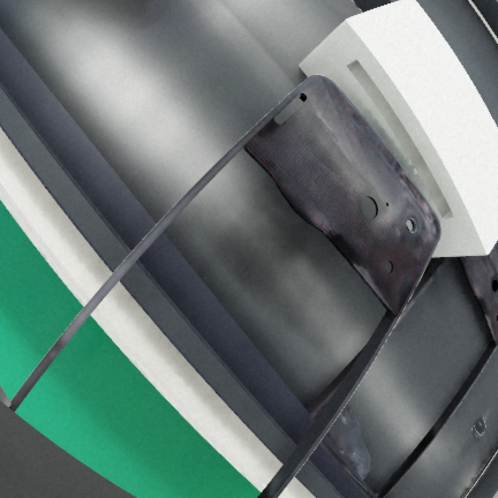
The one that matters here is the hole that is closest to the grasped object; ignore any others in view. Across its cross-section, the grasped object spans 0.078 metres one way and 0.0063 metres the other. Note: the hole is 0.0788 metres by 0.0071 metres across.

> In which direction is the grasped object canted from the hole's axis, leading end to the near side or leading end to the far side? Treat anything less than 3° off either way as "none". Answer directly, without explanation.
none

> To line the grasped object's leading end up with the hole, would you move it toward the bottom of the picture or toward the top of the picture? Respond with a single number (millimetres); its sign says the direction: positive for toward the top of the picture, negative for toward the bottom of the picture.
-1.1

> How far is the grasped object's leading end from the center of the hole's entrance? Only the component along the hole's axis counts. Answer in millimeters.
22.2 mm

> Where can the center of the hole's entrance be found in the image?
[405, 140]

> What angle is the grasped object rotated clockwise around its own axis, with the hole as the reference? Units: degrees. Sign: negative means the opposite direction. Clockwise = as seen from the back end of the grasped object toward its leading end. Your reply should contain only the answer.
+1

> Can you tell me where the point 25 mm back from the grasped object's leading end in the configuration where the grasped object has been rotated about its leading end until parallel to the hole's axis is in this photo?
[347, 186]

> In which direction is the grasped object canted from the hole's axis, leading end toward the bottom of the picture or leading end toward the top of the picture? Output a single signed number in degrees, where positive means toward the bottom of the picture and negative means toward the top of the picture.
-10

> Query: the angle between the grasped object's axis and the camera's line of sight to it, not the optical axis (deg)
44°

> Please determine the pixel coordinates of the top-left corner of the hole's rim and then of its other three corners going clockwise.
[346, 65], [356, 58], [454, 217], [442, 219]

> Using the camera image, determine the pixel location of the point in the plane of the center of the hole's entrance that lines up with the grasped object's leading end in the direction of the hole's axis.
[414, 128]

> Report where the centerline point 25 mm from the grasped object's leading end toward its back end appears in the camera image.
[358, 194]

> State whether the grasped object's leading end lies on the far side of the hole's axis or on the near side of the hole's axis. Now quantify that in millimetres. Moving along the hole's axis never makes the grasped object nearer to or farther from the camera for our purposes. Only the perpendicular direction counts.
Near side, 8.6 mm

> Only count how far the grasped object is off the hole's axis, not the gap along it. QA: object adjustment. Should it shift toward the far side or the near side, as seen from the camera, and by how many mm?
Far side, 8.6 mm
